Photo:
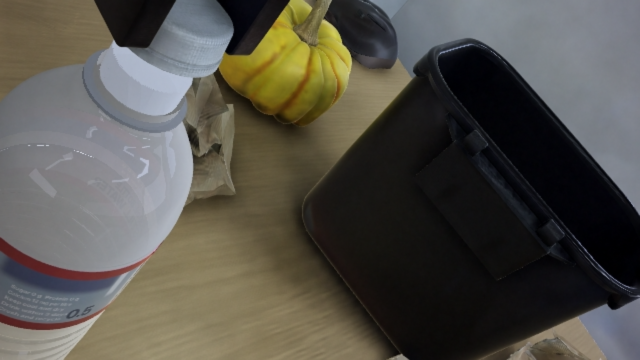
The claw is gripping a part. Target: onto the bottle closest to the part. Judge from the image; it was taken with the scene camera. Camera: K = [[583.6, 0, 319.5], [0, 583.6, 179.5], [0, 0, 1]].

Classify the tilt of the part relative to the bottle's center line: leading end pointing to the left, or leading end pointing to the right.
Right
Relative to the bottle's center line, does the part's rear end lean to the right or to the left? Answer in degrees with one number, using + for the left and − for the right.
5
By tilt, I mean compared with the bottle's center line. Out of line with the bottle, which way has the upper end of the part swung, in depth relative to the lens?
Away from the lens
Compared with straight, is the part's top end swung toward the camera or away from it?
The top end is swung away from the camera.
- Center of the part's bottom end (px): (167, 40)
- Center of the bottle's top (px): (154, 60)
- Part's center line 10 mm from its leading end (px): (183, 8)
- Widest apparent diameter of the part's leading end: 117 px
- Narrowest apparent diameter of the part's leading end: 55 px
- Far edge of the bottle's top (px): (167, 40)
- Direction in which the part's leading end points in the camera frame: [-0.52, 0.66, 0.55]
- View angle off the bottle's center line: 53 degrees
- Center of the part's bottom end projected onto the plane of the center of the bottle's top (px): (155, 61)
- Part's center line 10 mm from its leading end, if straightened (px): (185, 12)
